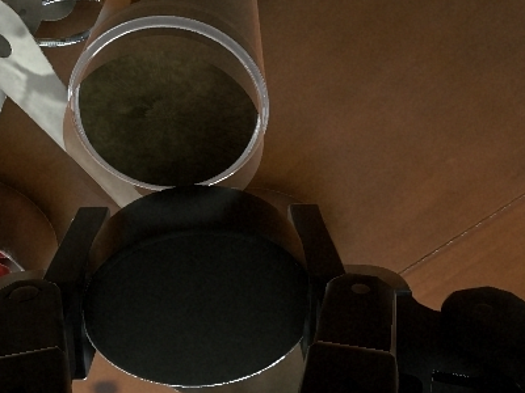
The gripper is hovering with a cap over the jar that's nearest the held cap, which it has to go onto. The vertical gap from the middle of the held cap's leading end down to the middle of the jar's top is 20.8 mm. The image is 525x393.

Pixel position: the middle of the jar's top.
[167, 117]
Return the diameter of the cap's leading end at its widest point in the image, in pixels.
217 px
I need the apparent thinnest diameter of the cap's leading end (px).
156 px
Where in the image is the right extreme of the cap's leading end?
[302, 273]
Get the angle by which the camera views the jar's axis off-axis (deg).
31°
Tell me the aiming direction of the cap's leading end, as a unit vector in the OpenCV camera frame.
[-0.07, -0.57, 0.82]
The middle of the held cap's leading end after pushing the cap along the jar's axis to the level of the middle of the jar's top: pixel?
[200, 206]
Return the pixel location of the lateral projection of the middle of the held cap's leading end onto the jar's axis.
[158, 175]
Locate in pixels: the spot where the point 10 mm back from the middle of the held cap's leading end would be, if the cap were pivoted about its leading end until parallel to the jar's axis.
[194, 307]
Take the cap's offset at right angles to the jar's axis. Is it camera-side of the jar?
No.
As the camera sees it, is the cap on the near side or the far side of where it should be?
the far side
